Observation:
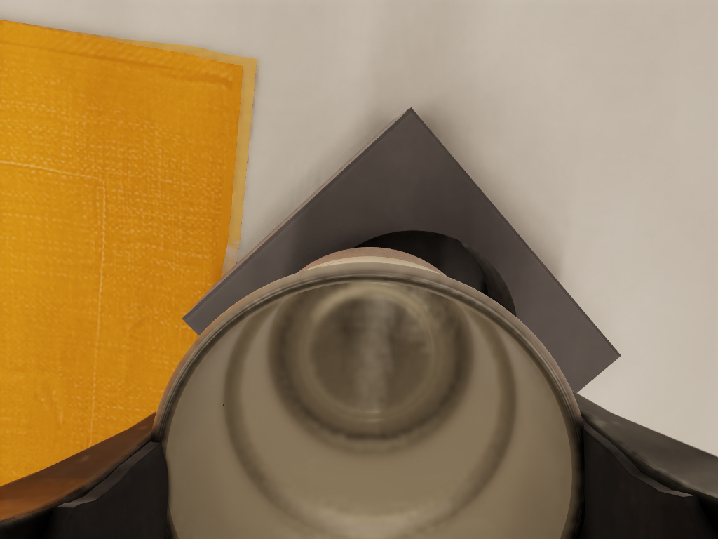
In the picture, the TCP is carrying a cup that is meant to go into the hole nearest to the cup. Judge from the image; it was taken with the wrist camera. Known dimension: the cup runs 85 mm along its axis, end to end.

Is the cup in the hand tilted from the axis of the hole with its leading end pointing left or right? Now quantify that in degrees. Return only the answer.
4° right

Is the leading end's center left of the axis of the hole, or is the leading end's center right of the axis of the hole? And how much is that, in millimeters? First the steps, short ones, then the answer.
Leading end at (369,351), hole at (411,338)
Gap along the axis ≈ 4.7 mm
Pushed straight in, it lands at (368,347)
Its miss has a component of 42.8 px left
Scale that way ≈ 3.02 px/mm
Offset = 42.8 / 3.02 = 14.2 mm
=> 14.2 mm left
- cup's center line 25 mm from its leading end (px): (369,376)
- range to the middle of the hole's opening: 19.1 cm
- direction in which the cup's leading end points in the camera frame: [0.02, -0.14, 0.99]
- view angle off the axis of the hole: 19°
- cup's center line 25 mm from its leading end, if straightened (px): (376,380)
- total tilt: 5°
